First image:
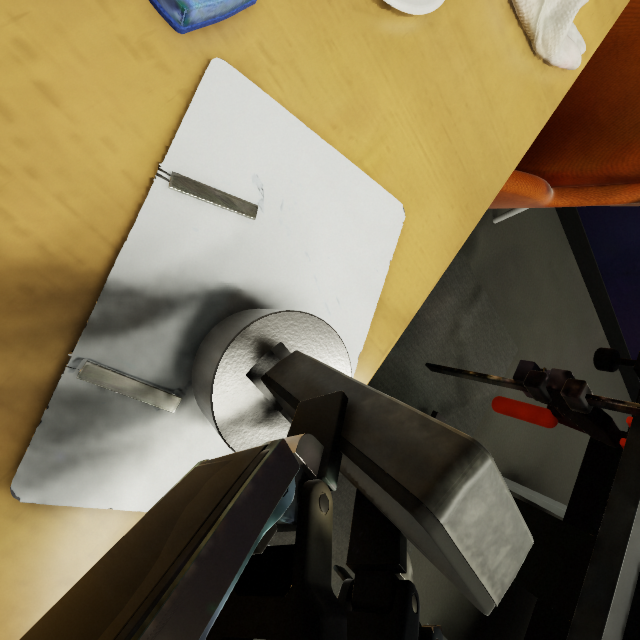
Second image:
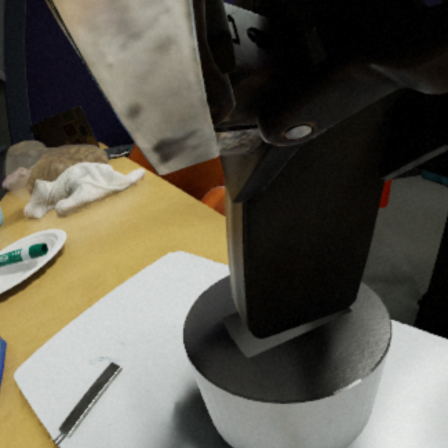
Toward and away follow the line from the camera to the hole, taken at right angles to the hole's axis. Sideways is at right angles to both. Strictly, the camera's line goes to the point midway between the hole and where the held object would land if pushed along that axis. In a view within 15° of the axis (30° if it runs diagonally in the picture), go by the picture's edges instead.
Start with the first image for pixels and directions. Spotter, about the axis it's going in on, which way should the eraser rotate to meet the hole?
Counterclockwise
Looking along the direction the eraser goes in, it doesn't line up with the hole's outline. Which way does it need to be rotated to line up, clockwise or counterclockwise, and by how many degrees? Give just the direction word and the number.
counterclockwise 4.1
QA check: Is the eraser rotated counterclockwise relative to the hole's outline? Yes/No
No
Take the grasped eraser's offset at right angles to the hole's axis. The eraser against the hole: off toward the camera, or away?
away
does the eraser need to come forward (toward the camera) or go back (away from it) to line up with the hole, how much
forward, 4.8 mm
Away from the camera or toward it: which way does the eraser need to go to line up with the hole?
toward
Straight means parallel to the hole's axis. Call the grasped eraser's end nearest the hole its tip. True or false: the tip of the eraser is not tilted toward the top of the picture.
False
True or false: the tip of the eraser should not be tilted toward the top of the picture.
True
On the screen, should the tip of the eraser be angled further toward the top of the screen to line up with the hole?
No
